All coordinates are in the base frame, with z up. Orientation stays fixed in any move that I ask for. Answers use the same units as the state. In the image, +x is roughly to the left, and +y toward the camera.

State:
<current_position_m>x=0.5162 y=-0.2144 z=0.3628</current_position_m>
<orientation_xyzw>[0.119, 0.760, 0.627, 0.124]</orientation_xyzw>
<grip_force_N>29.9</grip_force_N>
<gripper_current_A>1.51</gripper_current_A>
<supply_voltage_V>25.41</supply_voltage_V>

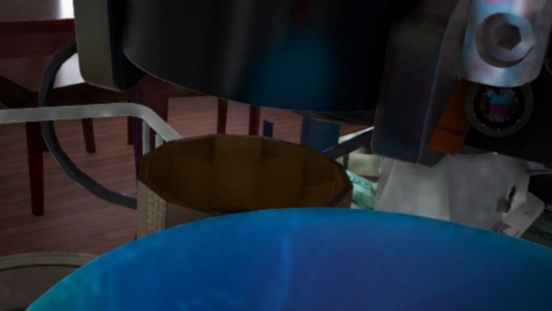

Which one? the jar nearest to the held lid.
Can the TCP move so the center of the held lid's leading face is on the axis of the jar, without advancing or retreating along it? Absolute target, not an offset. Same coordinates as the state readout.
x=0.5181 y=-0.2233 z=0.3628
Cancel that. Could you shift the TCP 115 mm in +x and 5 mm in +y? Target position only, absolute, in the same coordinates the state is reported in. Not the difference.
x=0.6312 y=-0.2094 z=0.3628
